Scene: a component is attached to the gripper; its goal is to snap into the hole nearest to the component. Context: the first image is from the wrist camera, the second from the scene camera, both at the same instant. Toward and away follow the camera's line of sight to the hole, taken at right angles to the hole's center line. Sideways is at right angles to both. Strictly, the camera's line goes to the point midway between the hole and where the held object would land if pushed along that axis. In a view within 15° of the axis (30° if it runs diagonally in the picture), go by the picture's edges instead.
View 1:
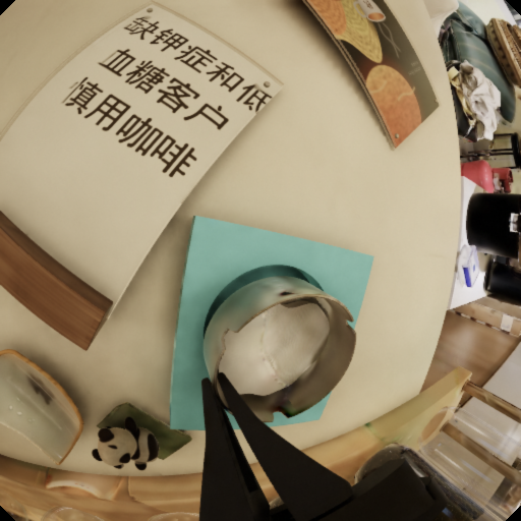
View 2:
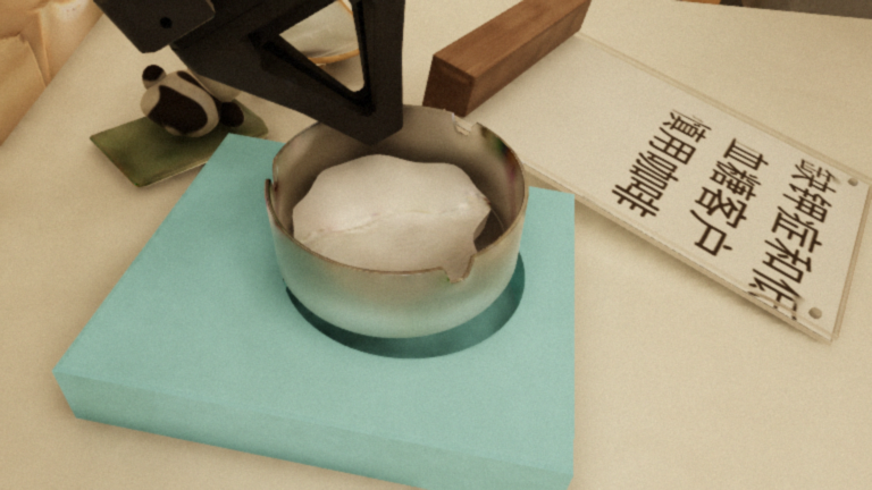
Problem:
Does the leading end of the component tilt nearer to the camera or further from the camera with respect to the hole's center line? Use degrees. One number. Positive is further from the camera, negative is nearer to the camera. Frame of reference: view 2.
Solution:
3

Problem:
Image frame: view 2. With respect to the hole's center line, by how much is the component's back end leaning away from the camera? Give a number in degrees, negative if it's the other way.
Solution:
-3

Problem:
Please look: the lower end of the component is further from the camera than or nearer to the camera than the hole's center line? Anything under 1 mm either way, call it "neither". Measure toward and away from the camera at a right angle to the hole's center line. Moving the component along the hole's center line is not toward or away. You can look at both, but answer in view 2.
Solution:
Further

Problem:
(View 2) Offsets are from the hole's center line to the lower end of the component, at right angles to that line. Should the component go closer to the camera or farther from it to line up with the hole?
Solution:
Closer

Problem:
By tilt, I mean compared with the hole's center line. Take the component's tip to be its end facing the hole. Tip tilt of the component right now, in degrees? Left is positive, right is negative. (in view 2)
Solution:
-3°

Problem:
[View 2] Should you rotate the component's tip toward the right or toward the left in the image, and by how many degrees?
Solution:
Toward the left, 3°

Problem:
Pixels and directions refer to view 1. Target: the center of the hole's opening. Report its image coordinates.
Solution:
[272, 331]

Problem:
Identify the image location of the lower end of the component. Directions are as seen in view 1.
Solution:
[270, 339]

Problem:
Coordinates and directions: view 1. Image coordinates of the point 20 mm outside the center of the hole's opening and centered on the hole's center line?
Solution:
[285, 346]

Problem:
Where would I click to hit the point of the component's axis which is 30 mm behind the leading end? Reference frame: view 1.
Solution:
[293, 368]

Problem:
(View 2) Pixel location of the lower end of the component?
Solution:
[398, 244]

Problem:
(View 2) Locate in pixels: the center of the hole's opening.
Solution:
[405, 260]

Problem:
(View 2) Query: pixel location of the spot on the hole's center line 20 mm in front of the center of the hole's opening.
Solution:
[409, 217]

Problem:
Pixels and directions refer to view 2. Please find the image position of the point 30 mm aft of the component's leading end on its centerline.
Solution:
[398, 177]

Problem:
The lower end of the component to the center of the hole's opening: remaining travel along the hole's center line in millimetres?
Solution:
5 mm

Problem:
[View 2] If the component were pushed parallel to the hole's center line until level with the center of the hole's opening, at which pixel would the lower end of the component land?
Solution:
[397, 255]

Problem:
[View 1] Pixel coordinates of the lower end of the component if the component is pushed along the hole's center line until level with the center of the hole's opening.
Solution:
[267, 336]
